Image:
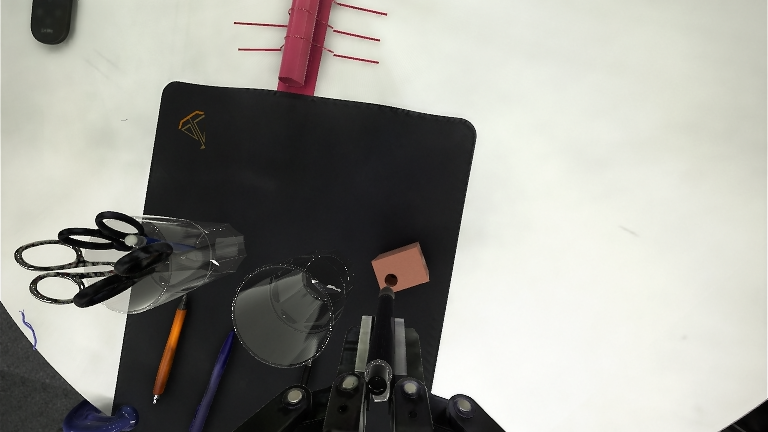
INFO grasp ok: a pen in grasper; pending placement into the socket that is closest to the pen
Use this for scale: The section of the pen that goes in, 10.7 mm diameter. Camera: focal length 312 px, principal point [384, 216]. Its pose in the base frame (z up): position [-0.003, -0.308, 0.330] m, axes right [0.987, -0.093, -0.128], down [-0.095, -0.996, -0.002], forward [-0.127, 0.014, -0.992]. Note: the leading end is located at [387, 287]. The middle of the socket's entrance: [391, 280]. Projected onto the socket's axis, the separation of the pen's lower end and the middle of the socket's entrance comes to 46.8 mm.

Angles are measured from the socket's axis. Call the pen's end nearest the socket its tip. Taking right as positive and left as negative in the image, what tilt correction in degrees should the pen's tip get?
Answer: 5.2°

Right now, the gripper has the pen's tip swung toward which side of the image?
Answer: Left

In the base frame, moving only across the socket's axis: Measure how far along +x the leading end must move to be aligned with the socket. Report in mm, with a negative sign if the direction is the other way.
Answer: -3

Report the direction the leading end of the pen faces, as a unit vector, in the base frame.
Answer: [-0.09, 0.03, -1.00]

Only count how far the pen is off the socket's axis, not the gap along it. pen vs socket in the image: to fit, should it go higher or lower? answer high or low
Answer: low

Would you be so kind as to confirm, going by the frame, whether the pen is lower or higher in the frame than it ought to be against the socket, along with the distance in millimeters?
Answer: Higher, 4 mm

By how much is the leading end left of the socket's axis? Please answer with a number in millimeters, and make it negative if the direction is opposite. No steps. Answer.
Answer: -2

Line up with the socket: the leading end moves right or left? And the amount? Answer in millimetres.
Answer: 2 mm left

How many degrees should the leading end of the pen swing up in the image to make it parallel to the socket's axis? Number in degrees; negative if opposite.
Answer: -1.1

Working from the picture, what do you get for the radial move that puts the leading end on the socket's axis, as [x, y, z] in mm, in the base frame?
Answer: [-2.7, -3.8, 0.0]
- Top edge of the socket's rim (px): [391, 273]
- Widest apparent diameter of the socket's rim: 13 px
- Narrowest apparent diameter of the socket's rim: 13 px
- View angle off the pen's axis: 13.9 degrees
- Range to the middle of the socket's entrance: 28.8 cm
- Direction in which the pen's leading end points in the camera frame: [0.04, -0.02, 1.00]
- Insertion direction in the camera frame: [0.13, 0.00, 0.99]
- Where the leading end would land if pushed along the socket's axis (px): [393, 275]
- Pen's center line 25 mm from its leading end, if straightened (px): [383, 295]
